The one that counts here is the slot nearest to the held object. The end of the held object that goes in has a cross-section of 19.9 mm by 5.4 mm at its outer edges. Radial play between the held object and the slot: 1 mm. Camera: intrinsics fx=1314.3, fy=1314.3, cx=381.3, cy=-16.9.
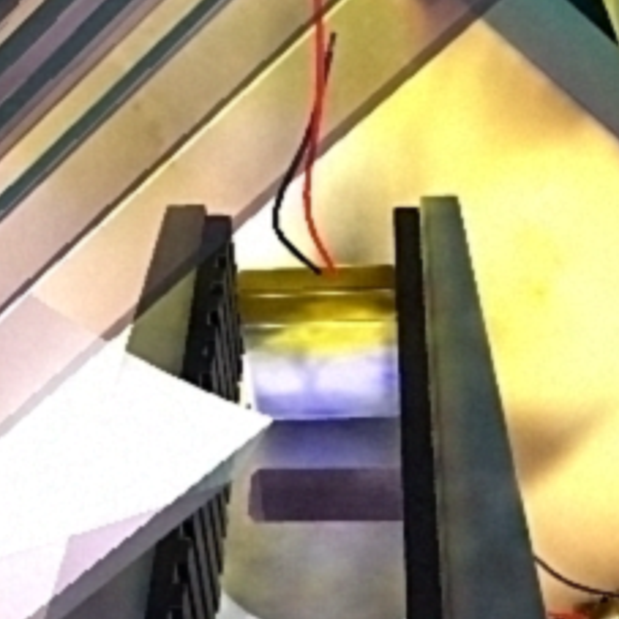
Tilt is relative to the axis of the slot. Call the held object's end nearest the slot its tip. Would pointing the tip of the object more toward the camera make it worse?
No

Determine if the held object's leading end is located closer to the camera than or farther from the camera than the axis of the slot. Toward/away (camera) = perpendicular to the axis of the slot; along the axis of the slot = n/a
farther

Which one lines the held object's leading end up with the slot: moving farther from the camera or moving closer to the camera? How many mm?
closer, 12.4 mm

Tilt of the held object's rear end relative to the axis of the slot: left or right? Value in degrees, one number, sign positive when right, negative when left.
-1.4
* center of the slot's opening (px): (336, 494)
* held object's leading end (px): (328, 402)
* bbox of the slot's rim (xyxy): [246, 467, 425, 522]
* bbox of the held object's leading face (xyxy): [252, 380, 404, 423]
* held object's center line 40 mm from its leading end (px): (310, 221)
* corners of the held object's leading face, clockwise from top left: (254, 385), (403, 380), (404, 418), (252, 423)
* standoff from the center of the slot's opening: 1.8 mm
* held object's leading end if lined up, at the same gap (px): (336, 486)
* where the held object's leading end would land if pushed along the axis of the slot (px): (329, 410)
